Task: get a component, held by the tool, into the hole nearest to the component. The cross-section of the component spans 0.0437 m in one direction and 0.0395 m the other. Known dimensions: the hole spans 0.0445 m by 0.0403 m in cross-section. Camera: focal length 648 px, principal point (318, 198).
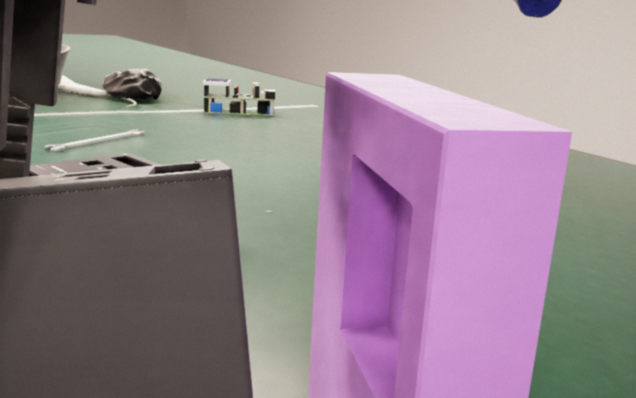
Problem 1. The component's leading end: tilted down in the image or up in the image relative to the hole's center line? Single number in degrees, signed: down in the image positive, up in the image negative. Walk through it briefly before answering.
Leading end at (235, 264)
30 mm back along its center line: (88, 282)
If it were straight, that would be at (87, 269)
The difference has a component of 13.3 px down in the image
At about 4.94 px/mm, that's 13.3 / 4.94 = 2.7 mm
Its tail end leans asin(2.7 / 30) = 5° that way, so its leading end points up in the image
Answer: -5
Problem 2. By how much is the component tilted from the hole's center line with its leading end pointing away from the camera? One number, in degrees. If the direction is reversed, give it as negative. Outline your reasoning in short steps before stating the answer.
If it were straight, the component would be seen about 85° from end-on
It's seen about 86° from end-on
Its tail end leans 86 - 85 = 1° away from the camera, so its leading end points towards the camera
Answer: -1
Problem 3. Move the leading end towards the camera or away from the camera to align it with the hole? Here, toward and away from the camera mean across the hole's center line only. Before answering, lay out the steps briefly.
Leading end at (235, 264), hole at (370, 278)
Gap along the axis ≈ 27.1 mm
Pushed straight in, it lands at (358, 261)
Its miss has a component of 10.8 px away from the camera
Scale that way ≈ 1.29 px/mm
Offset = 10.8 / 1.29 = 8.4 mm
Answer: Towards
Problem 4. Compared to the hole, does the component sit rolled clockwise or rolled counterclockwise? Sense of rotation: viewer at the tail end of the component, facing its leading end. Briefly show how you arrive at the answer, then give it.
Across its leading end, its midline runs from (226, 163) to (244, 362)
Matched to the hole, that would run from (227, 166) to (243, 354)
So it's rolled about 11° counterclockwise
Answer: Counterclockwise
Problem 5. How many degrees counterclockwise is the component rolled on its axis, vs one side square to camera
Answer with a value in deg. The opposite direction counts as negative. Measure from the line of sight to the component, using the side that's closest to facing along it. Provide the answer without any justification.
-12
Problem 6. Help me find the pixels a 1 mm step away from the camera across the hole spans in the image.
1.4
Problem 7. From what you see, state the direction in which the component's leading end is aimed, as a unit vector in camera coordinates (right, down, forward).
[0.98, -0.10, 0.20]
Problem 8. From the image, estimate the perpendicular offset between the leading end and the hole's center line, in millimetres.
9.2
